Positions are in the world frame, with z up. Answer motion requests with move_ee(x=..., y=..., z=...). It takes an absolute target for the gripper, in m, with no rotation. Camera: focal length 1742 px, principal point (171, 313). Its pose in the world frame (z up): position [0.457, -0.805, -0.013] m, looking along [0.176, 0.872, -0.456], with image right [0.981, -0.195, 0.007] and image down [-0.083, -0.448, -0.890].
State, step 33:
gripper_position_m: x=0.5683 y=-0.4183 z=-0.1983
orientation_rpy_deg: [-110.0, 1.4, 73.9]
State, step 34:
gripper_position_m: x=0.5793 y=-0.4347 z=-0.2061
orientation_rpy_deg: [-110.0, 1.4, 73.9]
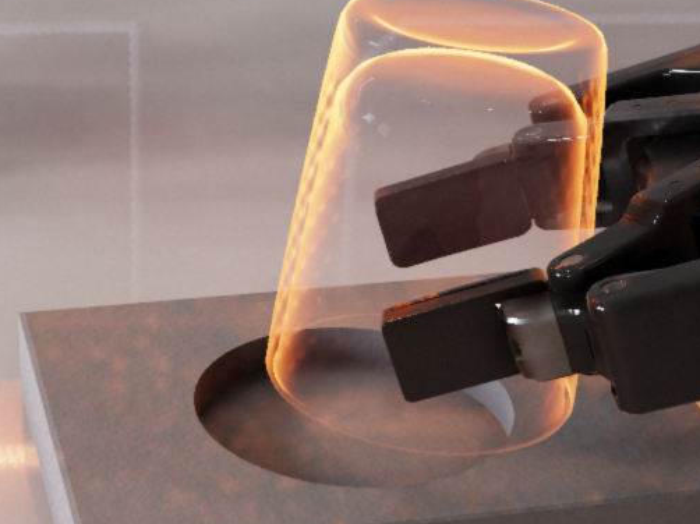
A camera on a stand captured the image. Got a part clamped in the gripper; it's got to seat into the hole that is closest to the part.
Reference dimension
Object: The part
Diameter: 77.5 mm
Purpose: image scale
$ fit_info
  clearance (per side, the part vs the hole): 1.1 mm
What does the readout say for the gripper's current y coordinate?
-0.4347 m
